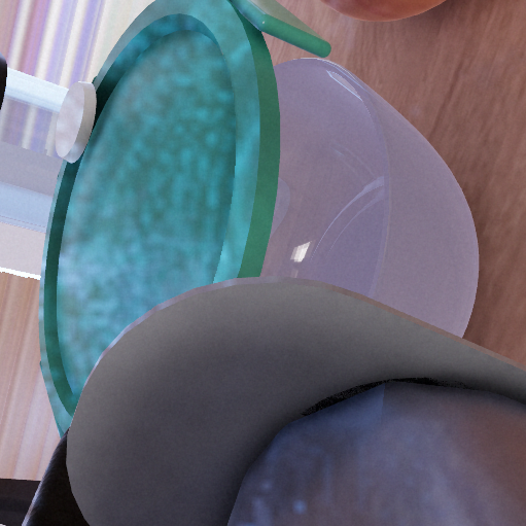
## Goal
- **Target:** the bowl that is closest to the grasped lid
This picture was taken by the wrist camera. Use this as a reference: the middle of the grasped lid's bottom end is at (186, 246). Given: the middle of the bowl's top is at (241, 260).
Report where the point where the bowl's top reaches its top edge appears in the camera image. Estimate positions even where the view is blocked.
(297, 56)
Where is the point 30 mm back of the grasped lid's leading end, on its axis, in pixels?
(103, 225)
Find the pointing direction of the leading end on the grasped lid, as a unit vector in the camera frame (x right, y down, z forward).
[0.86, 0.11, 0.50]
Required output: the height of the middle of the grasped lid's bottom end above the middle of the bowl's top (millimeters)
26.7 mm
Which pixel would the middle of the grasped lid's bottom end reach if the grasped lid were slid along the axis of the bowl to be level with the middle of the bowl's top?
(251, 263)
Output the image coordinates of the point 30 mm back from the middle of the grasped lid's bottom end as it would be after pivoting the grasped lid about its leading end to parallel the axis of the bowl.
(103, 224)
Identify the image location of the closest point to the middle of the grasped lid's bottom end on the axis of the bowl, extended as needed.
(177, 243)
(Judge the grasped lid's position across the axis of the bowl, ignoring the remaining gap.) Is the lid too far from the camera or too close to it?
Too close to the camera, by 6.6 mm.
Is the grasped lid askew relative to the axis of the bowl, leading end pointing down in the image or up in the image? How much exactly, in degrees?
up, 1°
